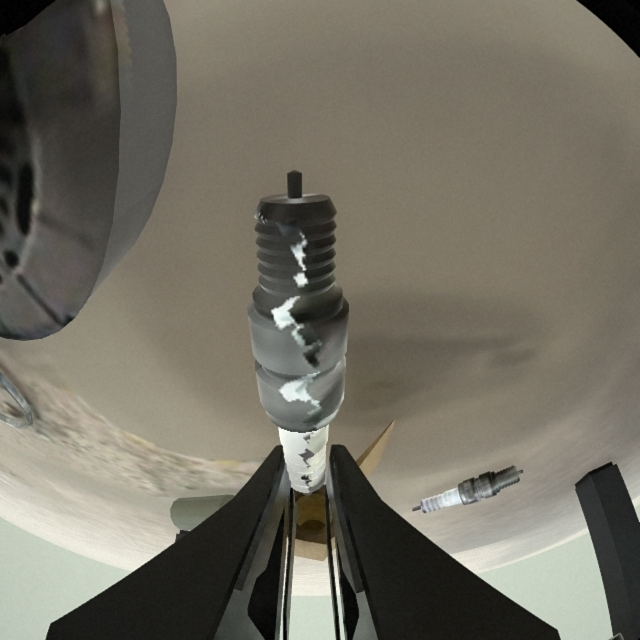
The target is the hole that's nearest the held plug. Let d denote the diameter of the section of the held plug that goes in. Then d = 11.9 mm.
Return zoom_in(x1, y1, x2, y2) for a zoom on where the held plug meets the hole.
zoom_in(230, 380, 420, 570)
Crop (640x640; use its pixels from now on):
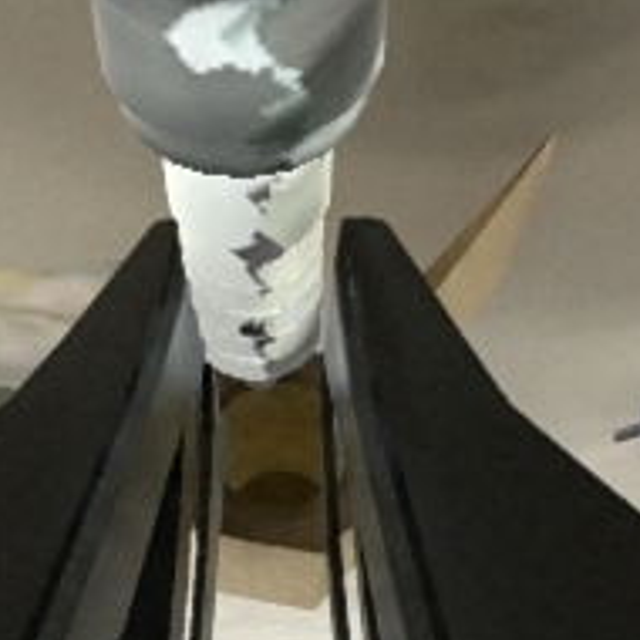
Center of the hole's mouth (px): [281, 443]
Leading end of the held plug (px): [260, 375]
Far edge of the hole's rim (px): [278, 382]
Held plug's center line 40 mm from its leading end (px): [243, 78]
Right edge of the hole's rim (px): [350, 440]
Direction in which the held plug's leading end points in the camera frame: [0.00, 0.86, 0.51]
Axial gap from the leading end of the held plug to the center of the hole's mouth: 15 mm
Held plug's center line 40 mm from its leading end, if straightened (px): [248, 159]
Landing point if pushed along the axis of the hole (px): [262, 421]
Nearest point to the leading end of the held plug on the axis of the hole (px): [280, 400]

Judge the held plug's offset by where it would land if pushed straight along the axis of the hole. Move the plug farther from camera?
No

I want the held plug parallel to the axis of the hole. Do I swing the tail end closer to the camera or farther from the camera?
Closer

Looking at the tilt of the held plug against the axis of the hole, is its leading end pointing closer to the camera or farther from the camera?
Closer
